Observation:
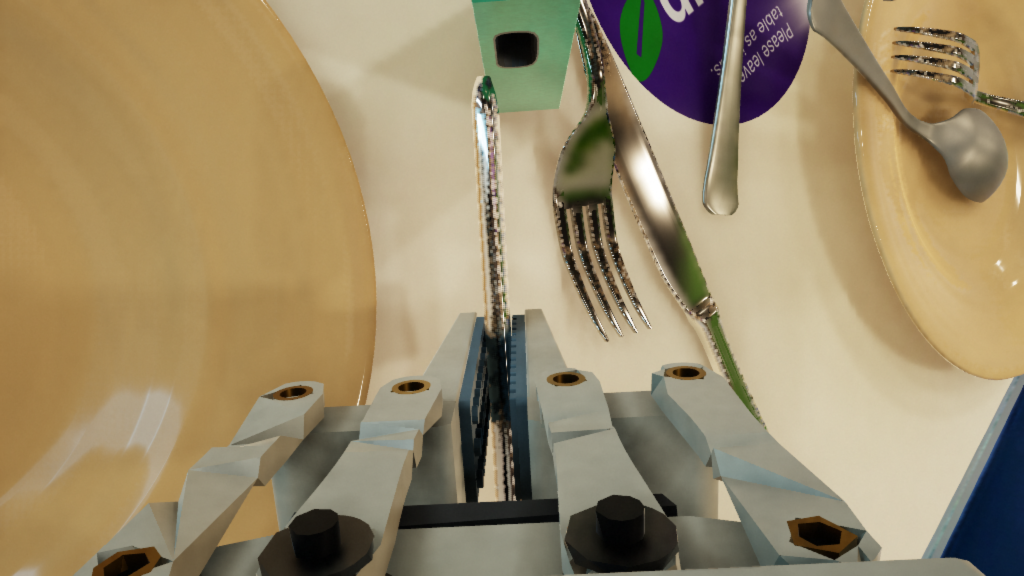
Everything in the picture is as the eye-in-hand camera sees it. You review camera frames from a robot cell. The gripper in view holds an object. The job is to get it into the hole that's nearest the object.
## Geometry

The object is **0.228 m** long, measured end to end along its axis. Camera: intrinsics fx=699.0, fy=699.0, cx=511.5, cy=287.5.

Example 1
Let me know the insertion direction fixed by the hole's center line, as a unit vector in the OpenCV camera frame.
[-0.07, -1.00, 0.00]
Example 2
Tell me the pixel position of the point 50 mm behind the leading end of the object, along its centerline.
(495, 301)
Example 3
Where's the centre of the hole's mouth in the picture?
(516, 50)
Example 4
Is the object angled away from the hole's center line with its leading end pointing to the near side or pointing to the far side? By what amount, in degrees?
near side, 1 deg
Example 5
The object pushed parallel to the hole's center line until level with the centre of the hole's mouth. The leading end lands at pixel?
(482, 49)
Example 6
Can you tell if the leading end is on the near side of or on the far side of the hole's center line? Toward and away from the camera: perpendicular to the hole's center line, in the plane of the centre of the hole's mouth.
near side
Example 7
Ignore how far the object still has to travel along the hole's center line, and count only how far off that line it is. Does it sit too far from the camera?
No.
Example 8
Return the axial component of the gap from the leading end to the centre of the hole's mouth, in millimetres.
7.0 mm
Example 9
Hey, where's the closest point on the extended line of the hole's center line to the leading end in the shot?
(518, 81)
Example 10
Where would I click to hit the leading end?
(484, 80)
